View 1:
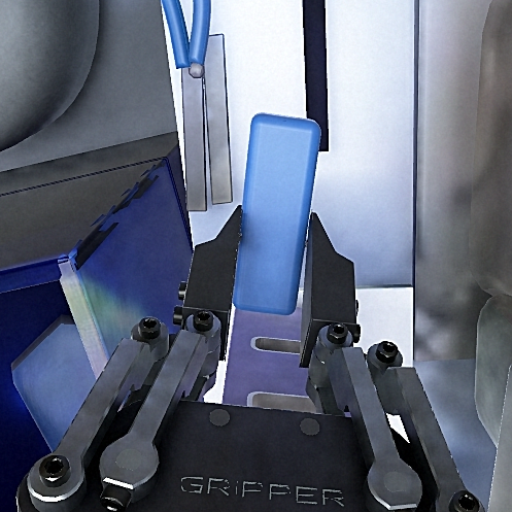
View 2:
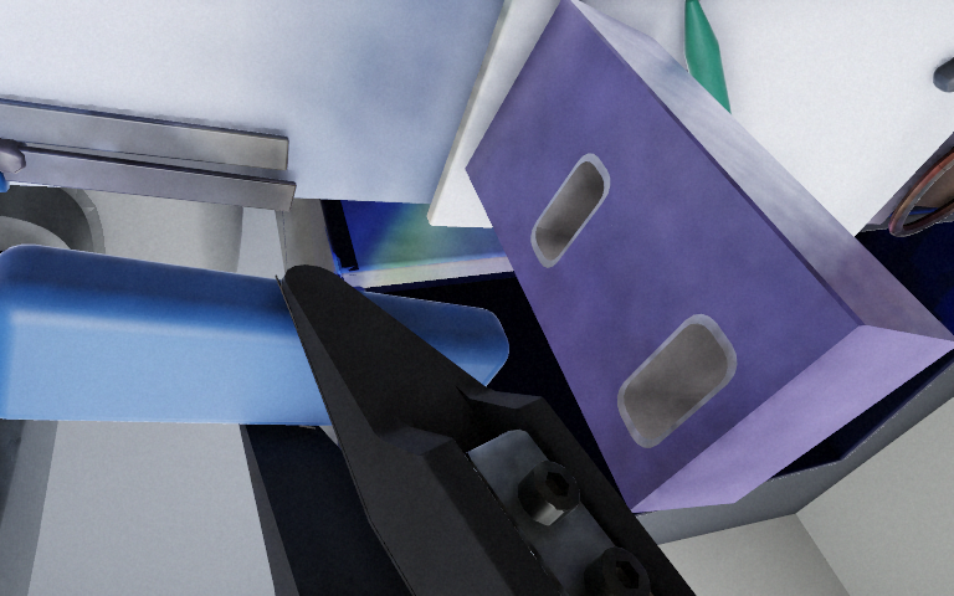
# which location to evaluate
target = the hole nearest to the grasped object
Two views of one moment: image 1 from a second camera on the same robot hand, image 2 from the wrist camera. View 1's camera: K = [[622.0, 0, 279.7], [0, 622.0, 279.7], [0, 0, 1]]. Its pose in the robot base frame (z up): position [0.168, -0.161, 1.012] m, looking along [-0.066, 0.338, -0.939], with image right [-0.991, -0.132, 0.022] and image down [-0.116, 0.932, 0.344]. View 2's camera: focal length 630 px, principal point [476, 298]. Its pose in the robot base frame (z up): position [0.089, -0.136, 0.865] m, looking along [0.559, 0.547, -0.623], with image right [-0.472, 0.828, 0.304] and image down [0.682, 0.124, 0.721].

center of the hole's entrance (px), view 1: [284, 403]
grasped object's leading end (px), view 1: [263, 310]
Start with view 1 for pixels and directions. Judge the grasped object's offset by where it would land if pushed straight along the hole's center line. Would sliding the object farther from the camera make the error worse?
Yes
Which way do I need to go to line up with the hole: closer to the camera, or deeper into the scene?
Closer to the camera.
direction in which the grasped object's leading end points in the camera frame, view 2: [0.83, 0.13, 0.54]
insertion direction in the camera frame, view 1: [-0.12, 0.93, 0.34]
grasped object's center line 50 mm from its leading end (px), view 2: [156, 344]
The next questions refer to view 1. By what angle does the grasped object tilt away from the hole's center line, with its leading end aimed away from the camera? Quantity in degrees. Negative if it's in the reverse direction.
-1
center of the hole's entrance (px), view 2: [671, 382]
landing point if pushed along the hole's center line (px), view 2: [611, 378]
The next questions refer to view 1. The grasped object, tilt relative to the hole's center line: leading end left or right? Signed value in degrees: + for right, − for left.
0
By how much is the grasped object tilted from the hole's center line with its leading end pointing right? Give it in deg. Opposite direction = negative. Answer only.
0
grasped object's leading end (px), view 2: [479, 370]
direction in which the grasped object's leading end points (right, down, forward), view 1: [-0.13, 0.94, 0.33]
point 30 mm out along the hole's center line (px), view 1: [295, 328]
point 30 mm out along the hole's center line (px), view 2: [541, 374]
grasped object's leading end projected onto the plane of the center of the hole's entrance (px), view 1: [254, 387]
